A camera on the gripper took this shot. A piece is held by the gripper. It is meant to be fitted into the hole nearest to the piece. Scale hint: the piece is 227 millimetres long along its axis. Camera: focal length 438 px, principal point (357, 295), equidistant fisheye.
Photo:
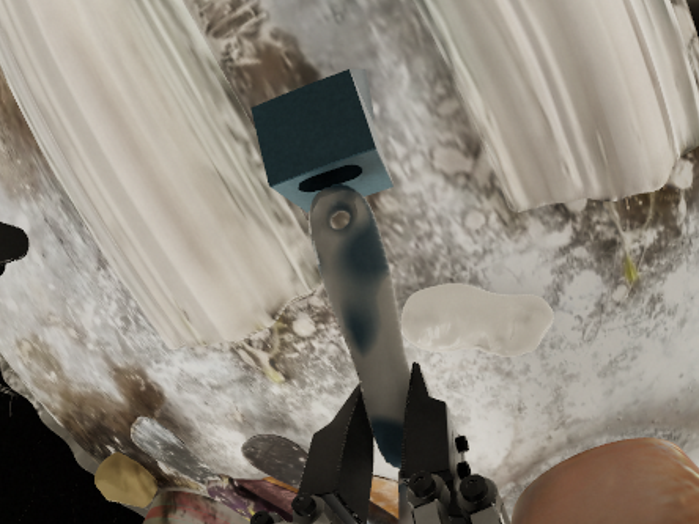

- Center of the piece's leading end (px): (331, 188)
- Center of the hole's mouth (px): (330, 179)
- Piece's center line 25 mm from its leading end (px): (348, 246)
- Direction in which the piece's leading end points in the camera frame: [-0.28, -0.94, 0.18]
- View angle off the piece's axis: 64.9 degrees
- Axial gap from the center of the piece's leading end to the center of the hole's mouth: 0.30 cm
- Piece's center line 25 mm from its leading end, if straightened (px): (348, 248)
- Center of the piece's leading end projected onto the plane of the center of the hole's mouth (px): (329, 181)
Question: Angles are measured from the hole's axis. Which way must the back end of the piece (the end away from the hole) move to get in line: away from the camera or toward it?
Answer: Away from the camera
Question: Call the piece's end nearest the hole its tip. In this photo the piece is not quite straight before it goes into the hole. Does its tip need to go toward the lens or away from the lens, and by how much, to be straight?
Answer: Toward the lens, 5.2°
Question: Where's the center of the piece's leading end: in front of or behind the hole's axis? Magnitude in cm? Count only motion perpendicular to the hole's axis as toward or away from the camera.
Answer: Behind, 0.22 cm
